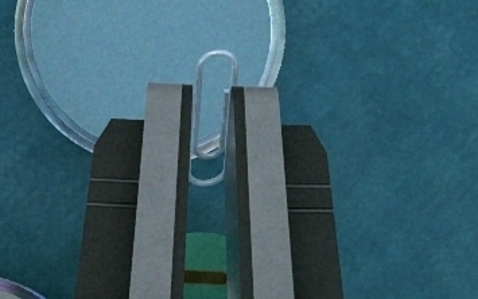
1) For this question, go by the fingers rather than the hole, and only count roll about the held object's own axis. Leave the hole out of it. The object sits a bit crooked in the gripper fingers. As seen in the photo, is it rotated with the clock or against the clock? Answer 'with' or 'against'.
against
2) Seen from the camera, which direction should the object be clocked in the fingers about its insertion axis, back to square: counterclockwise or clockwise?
clockwise
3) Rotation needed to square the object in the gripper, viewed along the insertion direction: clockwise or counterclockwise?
Clockwise
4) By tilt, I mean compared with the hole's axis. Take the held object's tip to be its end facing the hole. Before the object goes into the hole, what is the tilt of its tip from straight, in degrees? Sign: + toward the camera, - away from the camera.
-2.3°
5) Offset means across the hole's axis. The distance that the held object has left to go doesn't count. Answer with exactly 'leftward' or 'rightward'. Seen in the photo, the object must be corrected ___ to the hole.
rightward
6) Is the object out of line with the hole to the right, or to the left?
left
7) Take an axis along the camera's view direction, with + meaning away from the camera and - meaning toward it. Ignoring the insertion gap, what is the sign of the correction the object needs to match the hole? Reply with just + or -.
+
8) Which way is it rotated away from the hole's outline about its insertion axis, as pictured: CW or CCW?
CCW
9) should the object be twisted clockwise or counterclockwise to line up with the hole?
clockwise
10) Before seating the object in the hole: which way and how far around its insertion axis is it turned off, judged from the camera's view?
counterclockwise 10.0°
